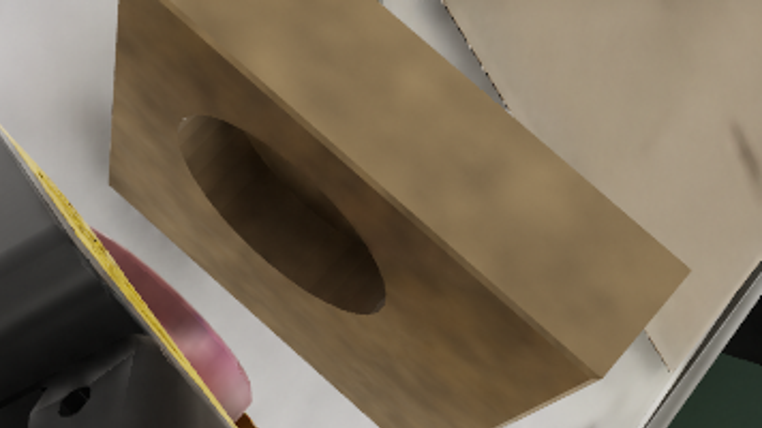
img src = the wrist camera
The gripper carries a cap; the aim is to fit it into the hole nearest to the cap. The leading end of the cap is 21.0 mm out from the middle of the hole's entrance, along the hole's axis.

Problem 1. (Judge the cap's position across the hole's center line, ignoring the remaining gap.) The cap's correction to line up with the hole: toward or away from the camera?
Away

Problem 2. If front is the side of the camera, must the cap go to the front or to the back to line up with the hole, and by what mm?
To the back, 5.2 mm.
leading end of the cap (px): x=156, y=309
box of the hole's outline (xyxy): [178, 115, 384, 314]
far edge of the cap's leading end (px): x=140, y=327
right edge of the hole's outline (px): x=377, y=312
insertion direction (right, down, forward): [0.67, -0.71, 0.24]
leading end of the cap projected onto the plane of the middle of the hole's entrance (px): x=270, y=191
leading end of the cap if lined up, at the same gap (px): x=169, y=333
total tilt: 1°
